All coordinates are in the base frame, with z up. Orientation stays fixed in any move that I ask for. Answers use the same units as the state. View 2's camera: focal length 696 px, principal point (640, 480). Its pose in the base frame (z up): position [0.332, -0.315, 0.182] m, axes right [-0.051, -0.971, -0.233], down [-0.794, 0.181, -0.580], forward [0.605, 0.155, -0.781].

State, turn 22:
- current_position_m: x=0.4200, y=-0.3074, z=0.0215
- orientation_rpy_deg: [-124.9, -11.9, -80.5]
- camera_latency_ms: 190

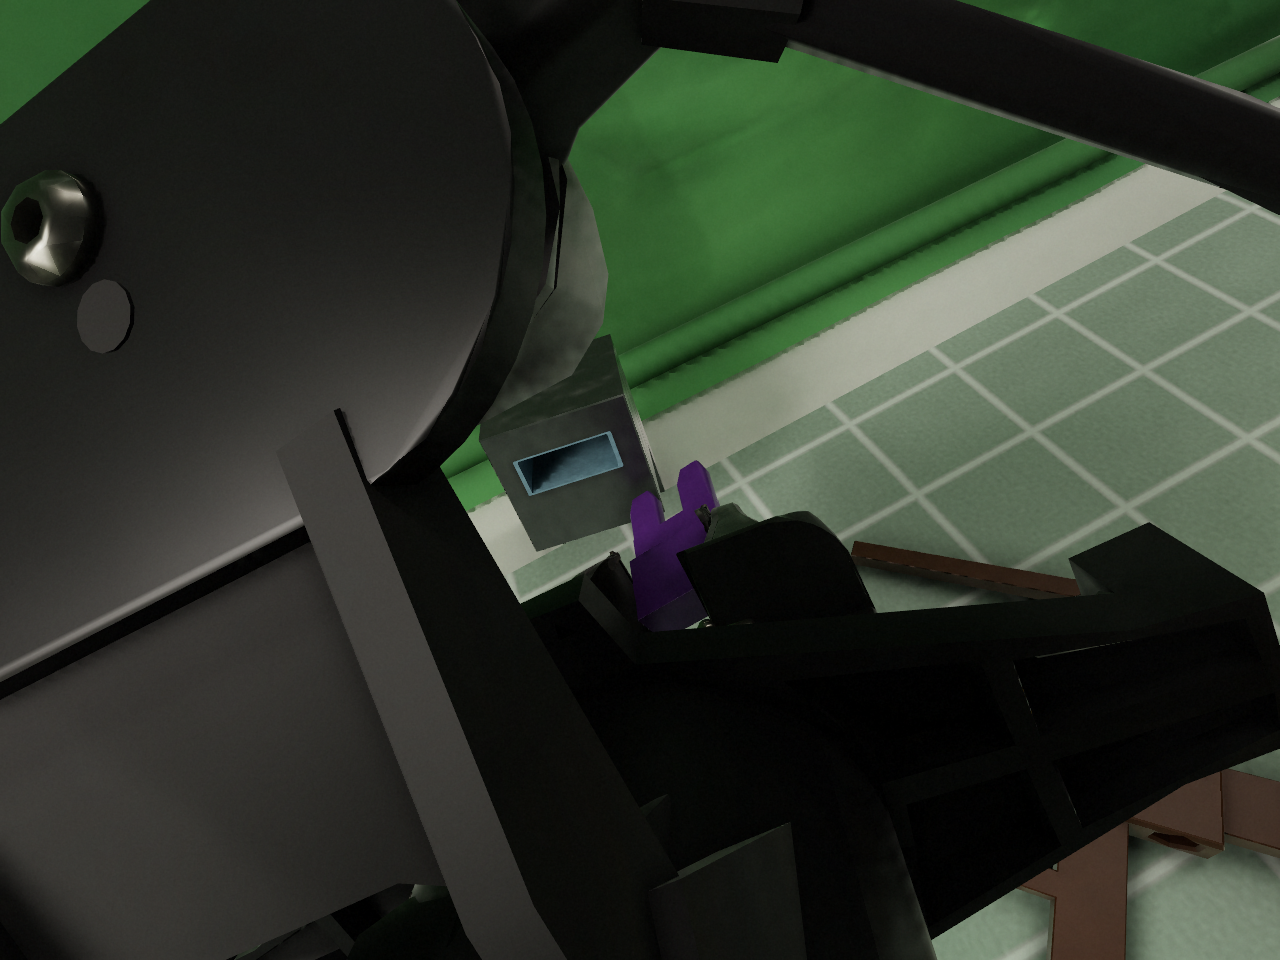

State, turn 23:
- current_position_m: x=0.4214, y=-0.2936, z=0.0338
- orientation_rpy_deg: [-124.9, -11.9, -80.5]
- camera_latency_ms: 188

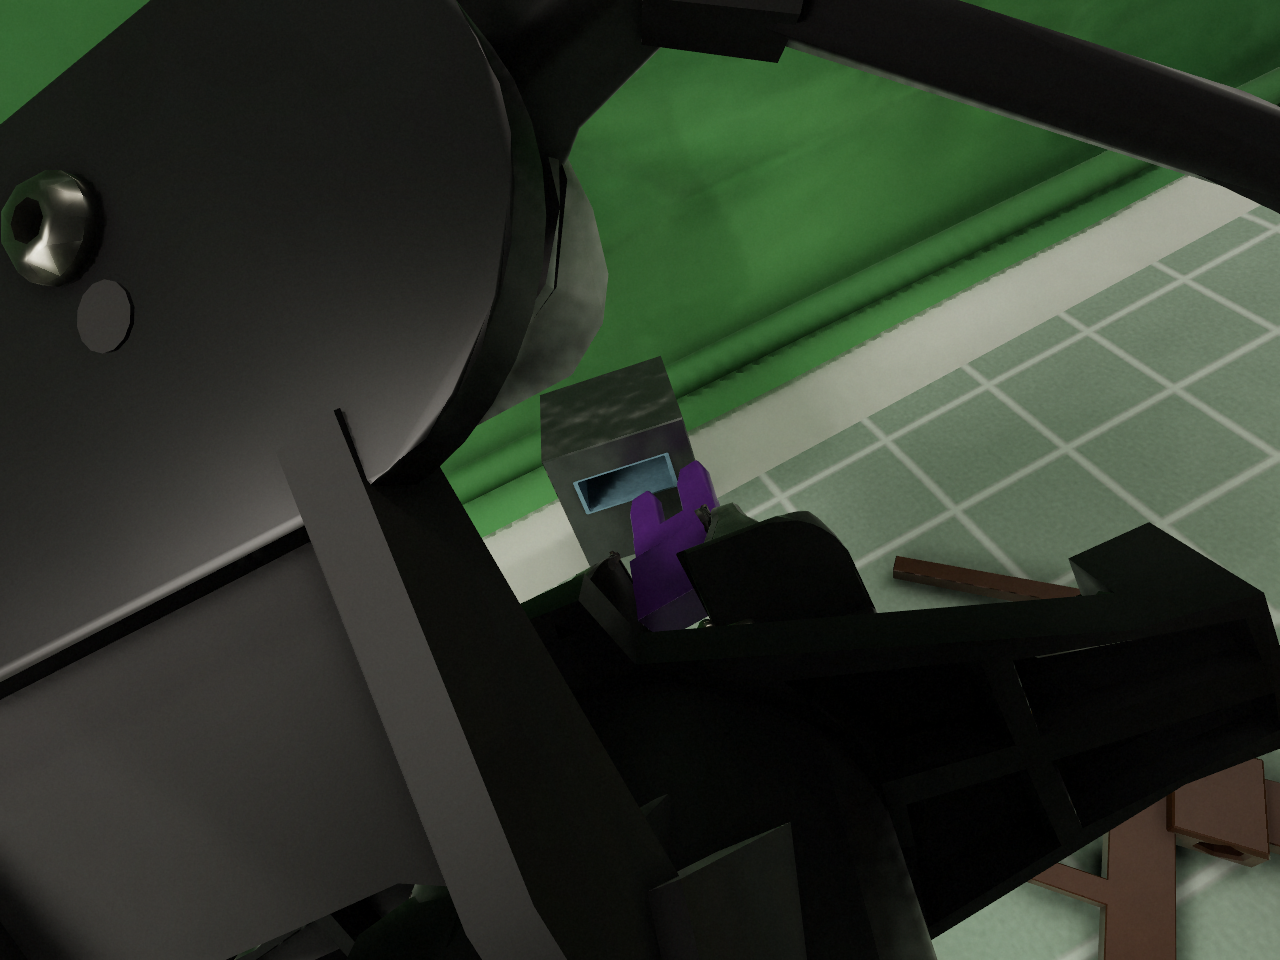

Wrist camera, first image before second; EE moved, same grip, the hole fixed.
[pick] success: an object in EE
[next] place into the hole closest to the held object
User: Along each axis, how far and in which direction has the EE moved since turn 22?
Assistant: x=0.0014, y=0.0138, z=0.0123
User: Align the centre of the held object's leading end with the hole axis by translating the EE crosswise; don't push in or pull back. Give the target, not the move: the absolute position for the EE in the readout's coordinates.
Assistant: x=0.4199, y=-0.2822, z=0.0346
